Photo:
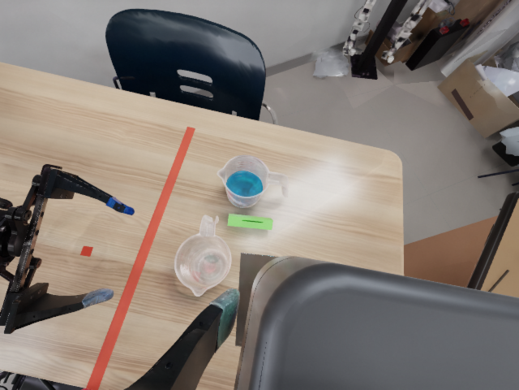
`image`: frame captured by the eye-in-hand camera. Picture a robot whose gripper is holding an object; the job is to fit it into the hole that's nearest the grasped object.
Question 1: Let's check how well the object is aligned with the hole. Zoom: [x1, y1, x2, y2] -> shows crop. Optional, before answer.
[210, 200, 310, 300]
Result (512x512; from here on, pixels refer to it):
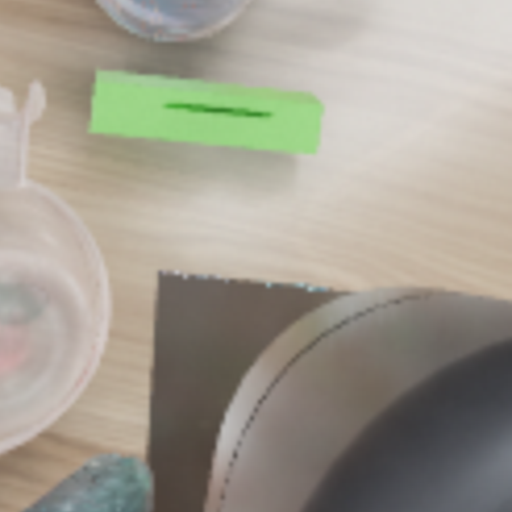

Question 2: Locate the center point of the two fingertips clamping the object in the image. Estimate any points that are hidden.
(331, 478)

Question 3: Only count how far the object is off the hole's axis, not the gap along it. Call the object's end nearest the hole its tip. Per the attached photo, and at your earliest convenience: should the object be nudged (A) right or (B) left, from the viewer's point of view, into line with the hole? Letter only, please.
A

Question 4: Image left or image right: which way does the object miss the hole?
Image left

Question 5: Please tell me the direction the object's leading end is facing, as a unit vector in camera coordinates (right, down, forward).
[-0.09, -0.05, 0.99]

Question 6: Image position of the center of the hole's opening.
(221, 110)

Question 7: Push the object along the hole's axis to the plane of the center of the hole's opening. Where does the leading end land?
(198, 113)

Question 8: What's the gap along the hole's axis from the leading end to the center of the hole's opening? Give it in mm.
Can't tell exactly when looking along the axis: about 198 to 247 mm. A side view would help.

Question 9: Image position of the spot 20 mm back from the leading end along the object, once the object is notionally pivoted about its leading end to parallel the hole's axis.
(268, 312)

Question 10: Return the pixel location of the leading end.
(257, 281)
